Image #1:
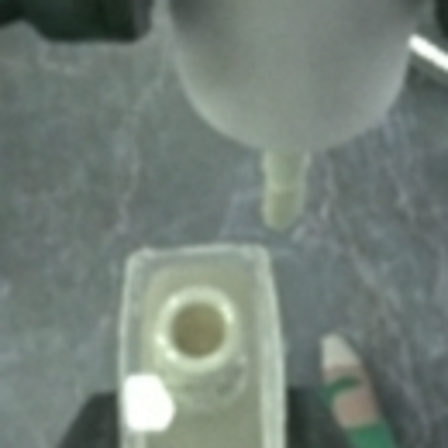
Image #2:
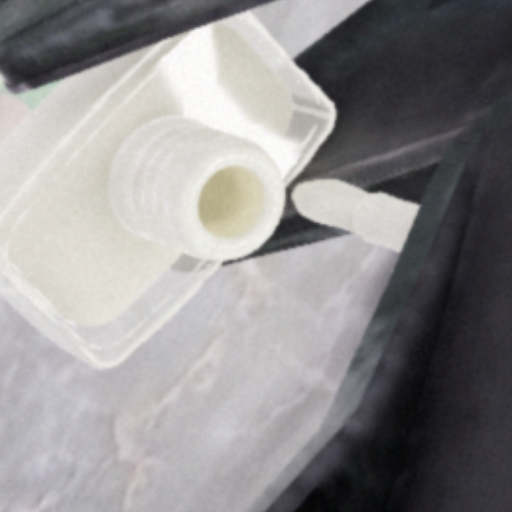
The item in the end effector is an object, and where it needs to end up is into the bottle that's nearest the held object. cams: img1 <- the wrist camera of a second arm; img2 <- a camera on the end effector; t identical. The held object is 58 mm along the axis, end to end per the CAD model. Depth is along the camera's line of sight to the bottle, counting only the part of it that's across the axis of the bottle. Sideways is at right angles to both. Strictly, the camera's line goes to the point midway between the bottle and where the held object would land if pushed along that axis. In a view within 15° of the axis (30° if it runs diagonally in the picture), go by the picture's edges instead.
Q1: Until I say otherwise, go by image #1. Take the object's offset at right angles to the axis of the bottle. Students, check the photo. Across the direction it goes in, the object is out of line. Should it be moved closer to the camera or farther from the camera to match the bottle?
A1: Closer

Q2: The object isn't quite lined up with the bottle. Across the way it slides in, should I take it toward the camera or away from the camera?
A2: toward

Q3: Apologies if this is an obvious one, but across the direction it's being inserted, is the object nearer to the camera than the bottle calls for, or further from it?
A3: further

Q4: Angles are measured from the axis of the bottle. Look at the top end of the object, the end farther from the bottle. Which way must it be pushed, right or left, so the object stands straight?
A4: Right

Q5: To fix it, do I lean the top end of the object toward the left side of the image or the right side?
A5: Right side

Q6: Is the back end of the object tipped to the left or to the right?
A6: left

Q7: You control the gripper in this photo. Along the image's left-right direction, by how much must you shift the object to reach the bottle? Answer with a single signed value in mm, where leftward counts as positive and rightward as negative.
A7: +9 mm

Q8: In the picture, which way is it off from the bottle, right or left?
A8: right
